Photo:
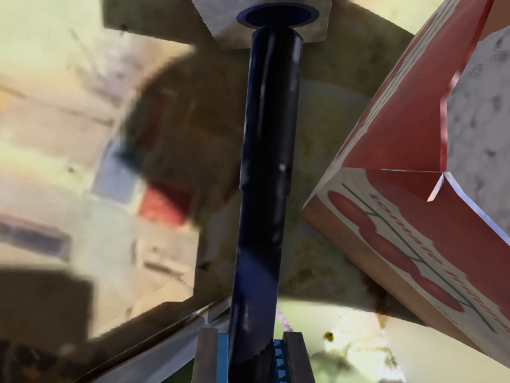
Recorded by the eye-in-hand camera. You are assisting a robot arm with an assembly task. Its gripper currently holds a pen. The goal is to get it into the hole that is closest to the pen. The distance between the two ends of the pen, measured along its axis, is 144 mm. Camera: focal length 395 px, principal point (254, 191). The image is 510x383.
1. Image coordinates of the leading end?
(278, 30)
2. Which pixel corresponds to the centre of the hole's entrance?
(278, 17)
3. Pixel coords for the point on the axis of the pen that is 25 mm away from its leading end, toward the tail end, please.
(270, 109)
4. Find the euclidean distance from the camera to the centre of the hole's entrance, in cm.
12.9 cm
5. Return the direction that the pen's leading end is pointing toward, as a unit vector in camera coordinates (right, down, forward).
[0.09, -1.00, 0.00]
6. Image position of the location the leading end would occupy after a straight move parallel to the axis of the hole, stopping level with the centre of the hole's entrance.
(277, 26)
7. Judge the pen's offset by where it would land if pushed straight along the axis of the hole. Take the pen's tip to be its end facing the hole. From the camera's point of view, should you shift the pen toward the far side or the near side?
The near side
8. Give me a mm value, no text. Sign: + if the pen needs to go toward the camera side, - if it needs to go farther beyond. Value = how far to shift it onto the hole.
6.4
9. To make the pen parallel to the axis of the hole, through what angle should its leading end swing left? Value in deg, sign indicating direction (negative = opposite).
8.5
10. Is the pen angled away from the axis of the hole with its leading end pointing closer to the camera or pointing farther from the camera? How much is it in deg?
1.3° farther
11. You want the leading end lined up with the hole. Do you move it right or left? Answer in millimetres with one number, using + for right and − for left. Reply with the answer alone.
0.2
